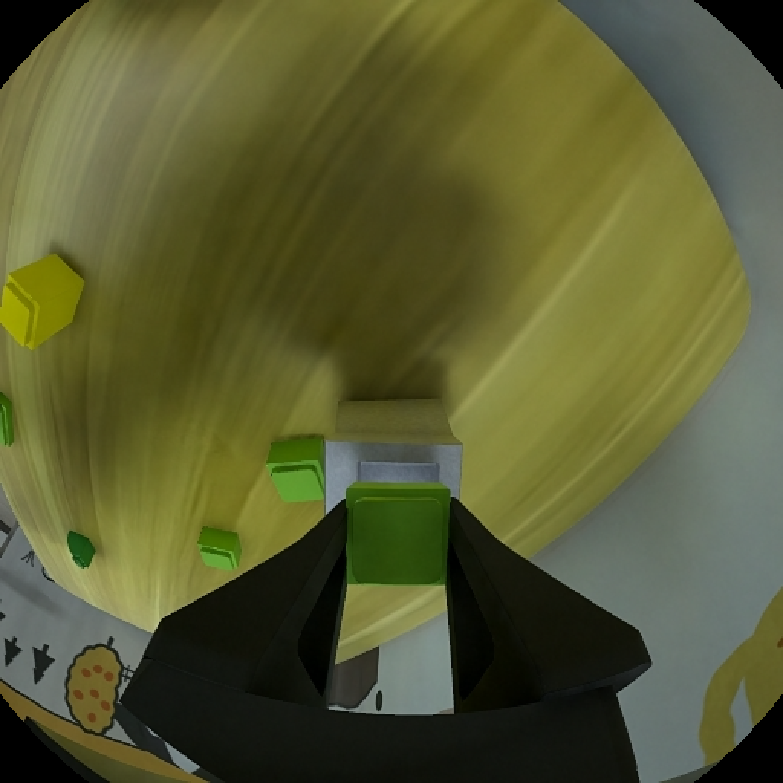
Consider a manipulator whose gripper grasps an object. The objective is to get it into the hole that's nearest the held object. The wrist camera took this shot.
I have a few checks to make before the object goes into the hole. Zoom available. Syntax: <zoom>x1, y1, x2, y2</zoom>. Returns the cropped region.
<zoom>300, 410, 470, 580</zoom>
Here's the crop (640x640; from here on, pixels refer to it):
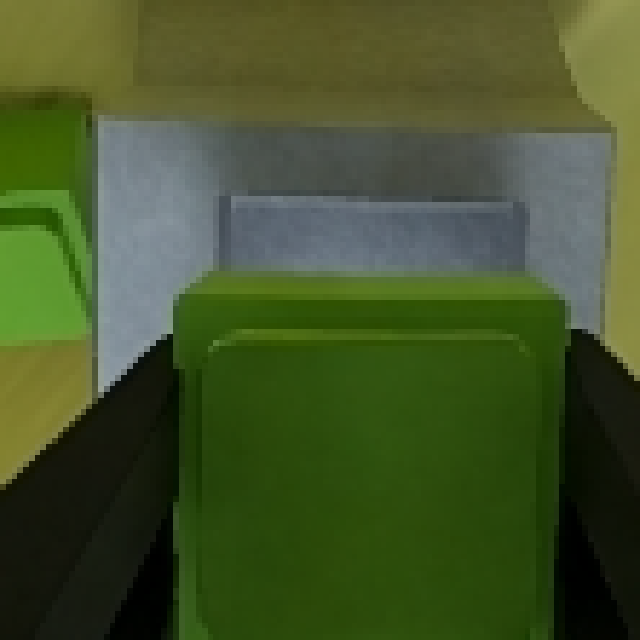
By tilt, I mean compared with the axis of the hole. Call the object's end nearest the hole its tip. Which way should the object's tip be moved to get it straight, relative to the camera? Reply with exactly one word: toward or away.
toward
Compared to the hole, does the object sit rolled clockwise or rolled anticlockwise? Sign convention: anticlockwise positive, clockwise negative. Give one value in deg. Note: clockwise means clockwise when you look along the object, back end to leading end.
1
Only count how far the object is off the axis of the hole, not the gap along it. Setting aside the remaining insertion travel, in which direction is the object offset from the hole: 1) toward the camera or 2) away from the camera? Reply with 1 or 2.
2
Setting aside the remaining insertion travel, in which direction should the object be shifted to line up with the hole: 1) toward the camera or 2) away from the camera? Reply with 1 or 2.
1
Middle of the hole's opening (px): x=368, y=347
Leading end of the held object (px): x=368, y=437
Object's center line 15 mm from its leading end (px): x=368, y=476
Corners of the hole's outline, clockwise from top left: x=216, y=194, x=529, y=202, x=511, y=486, x=215, y=478
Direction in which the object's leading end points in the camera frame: [0.02, 0.16, 0.99]
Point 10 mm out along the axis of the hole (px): x=368, y=378
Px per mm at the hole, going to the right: 9.1
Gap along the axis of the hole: 21 mm
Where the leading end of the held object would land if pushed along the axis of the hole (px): x=368, y=363
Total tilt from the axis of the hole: 10 degrees
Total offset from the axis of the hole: 2 mm
